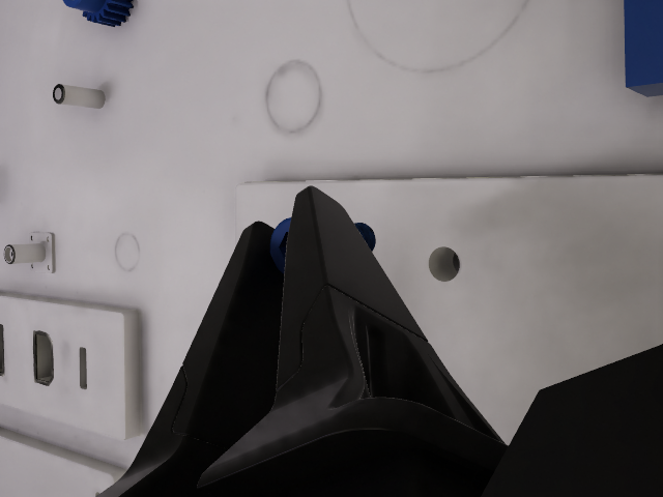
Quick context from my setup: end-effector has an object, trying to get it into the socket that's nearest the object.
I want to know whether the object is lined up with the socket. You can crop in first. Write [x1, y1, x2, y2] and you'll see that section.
[320, 140, 500, 320]
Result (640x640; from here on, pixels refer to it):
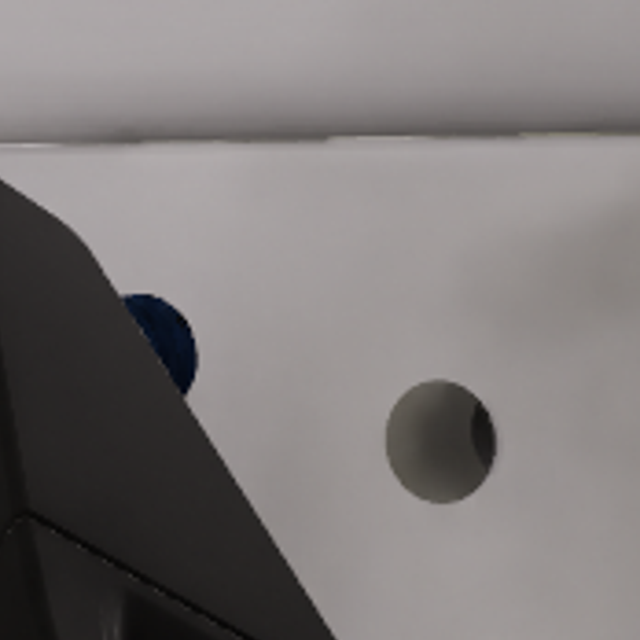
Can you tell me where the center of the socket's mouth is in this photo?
(438, 441)
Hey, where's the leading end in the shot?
(145, 354)
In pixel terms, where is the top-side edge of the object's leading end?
(138, 293)
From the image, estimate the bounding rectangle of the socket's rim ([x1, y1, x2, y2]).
[385, 381, 493, 502]
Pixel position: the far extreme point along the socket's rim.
(385, 446)
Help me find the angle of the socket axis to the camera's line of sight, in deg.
28
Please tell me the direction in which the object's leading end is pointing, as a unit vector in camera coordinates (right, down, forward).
[0.53, -0.07, 0.84]
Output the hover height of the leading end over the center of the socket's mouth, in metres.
0.0285
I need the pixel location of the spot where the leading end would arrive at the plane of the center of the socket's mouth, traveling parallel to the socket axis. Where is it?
(357, 340)
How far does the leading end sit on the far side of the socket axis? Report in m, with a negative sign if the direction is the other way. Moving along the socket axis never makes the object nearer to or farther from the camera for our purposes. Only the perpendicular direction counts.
0.0060
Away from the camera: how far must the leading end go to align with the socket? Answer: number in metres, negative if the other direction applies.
-0.0060
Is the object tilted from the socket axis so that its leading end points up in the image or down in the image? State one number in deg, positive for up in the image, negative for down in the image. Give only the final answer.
2
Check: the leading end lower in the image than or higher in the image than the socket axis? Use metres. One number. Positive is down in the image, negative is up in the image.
-0.0082
